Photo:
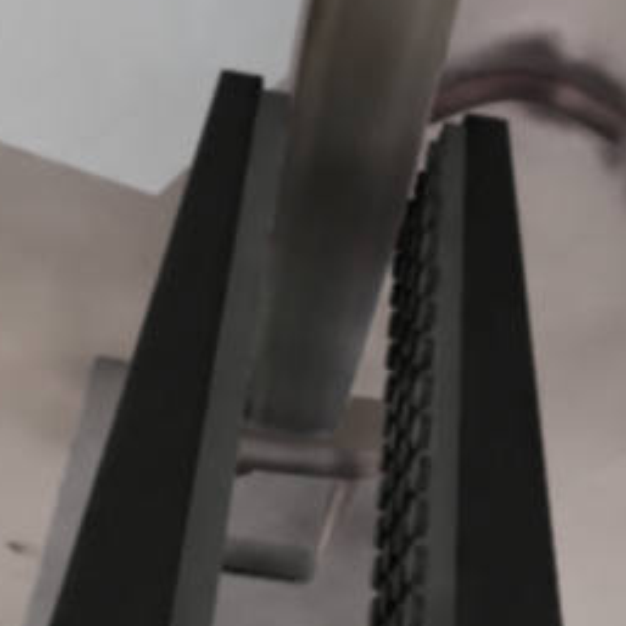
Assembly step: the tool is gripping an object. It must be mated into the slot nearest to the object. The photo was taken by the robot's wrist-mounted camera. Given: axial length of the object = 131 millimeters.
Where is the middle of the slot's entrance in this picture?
[226, 554]
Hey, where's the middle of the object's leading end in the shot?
[245, 547]
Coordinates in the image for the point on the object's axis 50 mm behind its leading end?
[296, 325]
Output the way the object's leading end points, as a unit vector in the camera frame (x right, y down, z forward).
[-0.13, 0.72, 0.68]
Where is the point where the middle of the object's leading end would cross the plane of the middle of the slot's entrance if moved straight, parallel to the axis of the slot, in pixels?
[243, 556]
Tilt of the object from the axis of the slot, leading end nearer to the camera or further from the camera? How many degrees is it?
Nearer, 7.1°
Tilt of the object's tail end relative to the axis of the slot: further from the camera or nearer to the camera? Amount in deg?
Further, 7.1°
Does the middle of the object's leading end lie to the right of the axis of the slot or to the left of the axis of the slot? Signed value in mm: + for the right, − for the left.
2.8
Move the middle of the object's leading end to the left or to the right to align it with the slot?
Left
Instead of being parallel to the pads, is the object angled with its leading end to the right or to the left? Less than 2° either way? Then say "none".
none
